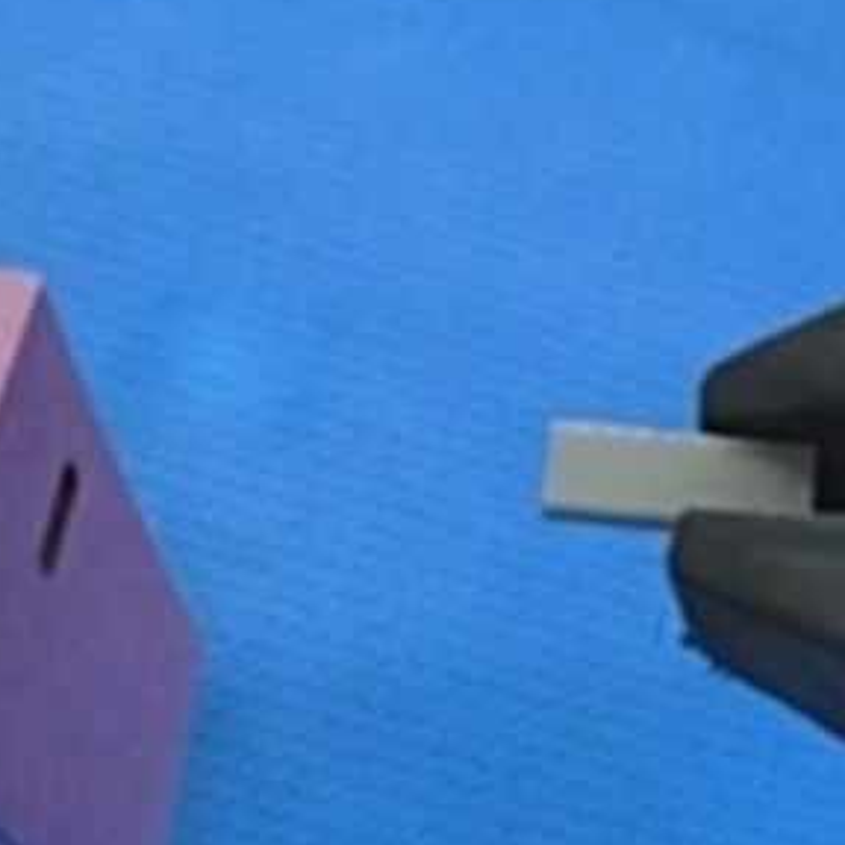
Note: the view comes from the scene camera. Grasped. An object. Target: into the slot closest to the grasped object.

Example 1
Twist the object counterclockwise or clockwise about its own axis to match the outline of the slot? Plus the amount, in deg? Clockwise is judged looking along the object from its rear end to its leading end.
Clockwise, 8°
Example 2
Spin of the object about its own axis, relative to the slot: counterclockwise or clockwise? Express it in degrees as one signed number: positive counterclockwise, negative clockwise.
8
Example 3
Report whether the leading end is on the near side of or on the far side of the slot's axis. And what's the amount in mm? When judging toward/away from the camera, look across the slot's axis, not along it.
Far side, 4 mm
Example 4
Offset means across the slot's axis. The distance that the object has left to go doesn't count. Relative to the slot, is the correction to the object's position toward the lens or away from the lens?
Toward the lens
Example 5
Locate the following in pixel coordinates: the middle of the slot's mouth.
[59, 519]
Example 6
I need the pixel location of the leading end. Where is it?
[549, 470]
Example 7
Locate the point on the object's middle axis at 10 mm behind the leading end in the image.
[749, 489]
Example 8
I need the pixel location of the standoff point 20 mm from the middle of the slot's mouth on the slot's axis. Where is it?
[452, 564]
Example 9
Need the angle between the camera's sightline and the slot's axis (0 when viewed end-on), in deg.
69°
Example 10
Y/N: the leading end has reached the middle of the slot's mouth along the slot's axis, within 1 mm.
No
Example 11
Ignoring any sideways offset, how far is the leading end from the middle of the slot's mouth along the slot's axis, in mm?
24 mm
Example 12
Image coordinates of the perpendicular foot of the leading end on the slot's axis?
[531, 573]
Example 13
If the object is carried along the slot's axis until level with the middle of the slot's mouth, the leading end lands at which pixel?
[97, 421]
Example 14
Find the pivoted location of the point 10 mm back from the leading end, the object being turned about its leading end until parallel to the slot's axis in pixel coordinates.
[749, 493]
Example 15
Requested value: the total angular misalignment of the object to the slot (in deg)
1°
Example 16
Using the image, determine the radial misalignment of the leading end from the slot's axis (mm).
6 mm
